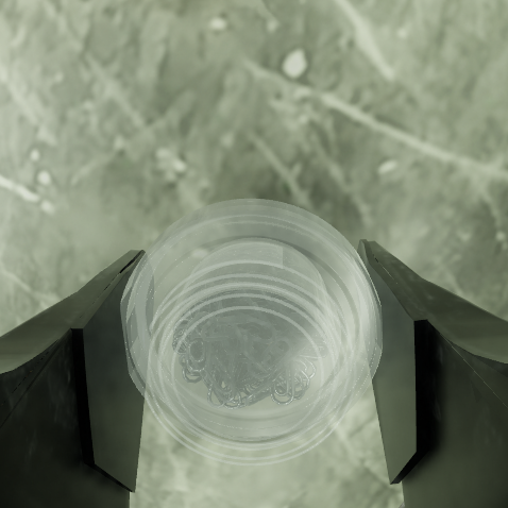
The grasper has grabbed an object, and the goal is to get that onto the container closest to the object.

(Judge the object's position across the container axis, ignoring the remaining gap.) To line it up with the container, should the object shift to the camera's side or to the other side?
the other side
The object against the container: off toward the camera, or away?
toward the camera
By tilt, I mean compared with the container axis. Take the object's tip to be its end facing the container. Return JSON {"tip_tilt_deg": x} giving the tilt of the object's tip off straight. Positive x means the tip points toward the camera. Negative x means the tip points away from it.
{"tip_tilt_deg": 3}
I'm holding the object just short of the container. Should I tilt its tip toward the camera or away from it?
Away from the camera.
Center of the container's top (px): (246, 379)
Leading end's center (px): (251, 319)
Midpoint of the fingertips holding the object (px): (250, 240)
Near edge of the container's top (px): (256, 294)
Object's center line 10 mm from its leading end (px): (250, 339)
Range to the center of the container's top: 15.1 cm
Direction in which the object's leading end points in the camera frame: [0.00, -0.33, 0.94]
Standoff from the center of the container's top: 10.8 mm
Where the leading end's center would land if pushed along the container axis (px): (253, 303)
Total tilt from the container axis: 3 degrees
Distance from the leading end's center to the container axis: 21.8 mm
